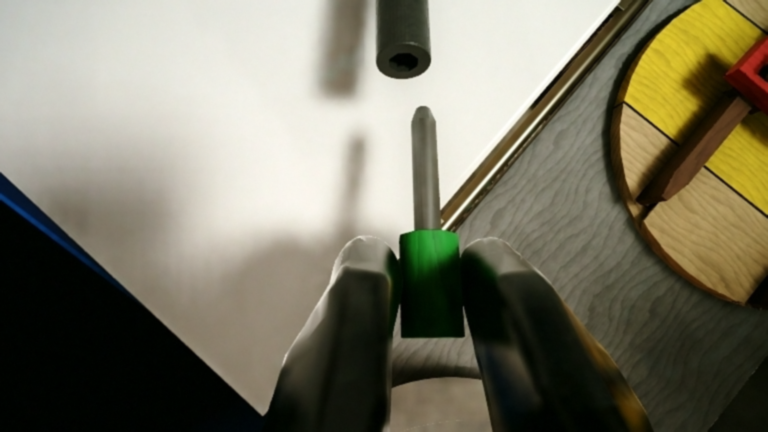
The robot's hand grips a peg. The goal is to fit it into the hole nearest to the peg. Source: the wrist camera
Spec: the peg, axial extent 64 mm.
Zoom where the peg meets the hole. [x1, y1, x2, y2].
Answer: [290, 20, 520, 250]
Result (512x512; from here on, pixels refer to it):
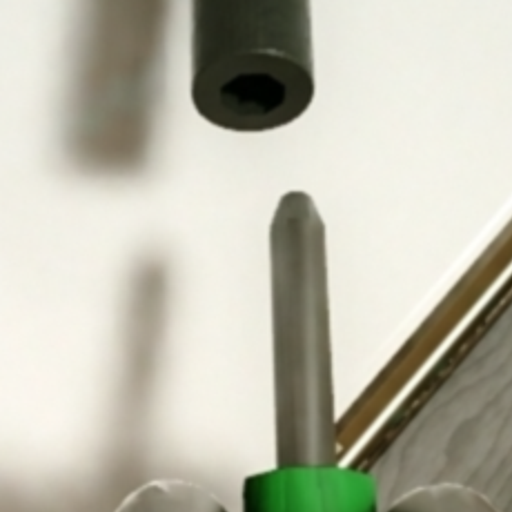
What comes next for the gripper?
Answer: Move the peg 5 mm left and 8 mm towards the camera. Then slide it straight in.
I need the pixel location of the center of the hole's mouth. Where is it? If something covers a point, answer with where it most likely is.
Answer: (252, 95)
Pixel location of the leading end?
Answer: (295, 198)
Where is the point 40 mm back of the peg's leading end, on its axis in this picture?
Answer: (307, 495)
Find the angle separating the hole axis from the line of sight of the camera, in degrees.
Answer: 53 deg
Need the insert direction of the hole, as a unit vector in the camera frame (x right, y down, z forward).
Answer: [-0.01, -0.96, 0.28]
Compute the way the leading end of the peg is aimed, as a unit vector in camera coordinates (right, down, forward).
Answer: [-0.01, -0.95, 0.30]
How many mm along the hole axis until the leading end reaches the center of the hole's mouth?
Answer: 10 mm
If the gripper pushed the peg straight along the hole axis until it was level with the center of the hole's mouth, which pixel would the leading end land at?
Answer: (292, 129)
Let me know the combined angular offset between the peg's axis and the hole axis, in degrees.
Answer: 1 deg
